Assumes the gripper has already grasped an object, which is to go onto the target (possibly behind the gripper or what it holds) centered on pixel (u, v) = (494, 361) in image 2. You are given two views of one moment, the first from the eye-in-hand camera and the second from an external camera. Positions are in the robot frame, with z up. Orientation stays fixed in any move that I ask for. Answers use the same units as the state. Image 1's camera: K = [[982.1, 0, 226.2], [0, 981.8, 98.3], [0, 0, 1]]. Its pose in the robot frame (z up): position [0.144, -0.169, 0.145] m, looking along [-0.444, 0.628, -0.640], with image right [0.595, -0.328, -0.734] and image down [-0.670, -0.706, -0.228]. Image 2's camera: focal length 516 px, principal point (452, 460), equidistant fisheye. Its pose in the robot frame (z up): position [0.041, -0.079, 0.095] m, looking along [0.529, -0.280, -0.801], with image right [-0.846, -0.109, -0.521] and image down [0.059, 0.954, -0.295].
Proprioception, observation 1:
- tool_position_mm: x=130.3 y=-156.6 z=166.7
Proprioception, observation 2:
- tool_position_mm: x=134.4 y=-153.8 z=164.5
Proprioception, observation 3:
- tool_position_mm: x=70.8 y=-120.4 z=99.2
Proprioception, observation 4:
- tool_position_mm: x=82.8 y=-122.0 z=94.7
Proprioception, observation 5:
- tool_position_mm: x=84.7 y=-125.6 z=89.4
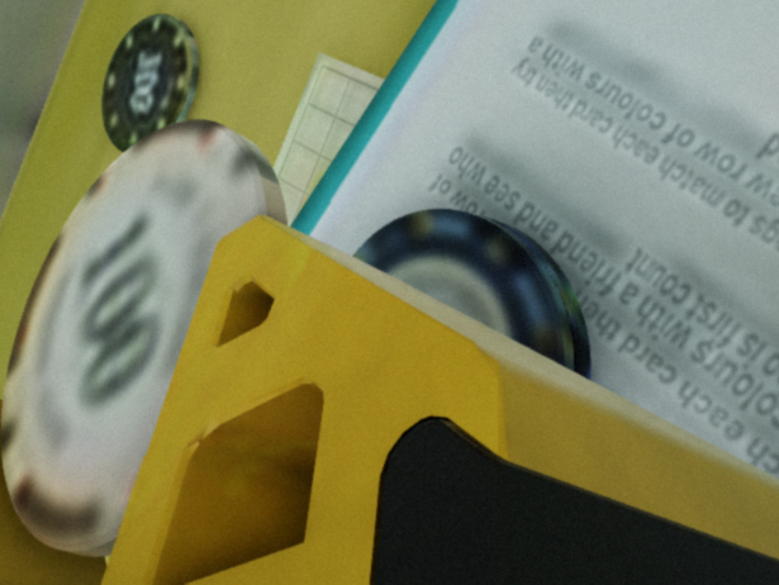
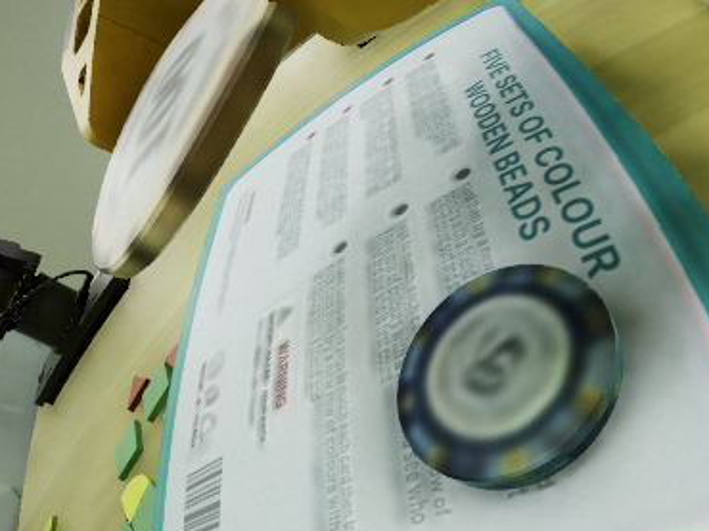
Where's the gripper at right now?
x=84.7 y=-125.6 z=89.4
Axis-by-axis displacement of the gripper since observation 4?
x=1.9 y=-3.6 z=-5.3
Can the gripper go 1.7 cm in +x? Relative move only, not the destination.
x=17.0 y=0.0 z=0.0
